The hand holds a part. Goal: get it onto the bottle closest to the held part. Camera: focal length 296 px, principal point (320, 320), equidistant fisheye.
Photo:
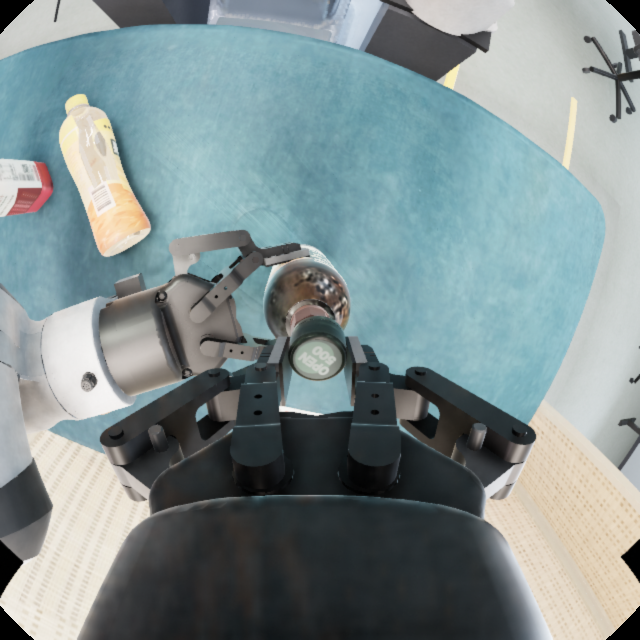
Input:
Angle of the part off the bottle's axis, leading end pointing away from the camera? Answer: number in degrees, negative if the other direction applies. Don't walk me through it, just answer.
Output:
-7.3
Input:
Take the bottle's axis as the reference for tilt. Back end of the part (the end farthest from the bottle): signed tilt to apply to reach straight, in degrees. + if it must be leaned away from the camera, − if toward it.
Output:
-7.3°
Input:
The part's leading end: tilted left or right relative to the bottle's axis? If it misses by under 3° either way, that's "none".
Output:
Right
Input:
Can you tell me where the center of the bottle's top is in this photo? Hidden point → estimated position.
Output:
(312, 335)
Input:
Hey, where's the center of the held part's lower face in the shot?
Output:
(318, 339)
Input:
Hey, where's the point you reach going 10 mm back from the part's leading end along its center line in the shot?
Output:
(317, 349)
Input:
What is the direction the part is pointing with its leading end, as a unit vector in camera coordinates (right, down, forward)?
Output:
[0.00, -0.48, 0.88]
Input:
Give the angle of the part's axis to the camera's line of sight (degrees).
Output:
32.4
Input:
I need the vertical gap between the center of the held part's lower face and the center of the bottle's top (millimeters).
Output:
7.0
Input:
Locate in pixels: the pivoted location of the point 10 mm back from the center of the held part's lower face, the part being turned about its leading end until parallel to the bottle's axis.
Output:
(319, 347)
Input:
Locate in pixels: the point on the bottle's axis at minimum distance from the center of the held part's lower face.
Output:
(313, 340)
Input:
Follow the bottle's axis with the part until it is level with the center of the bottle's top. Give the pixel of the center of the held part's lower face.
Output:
(316, 334)
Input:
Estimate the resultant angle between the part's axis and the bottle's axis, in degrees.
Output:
10.6
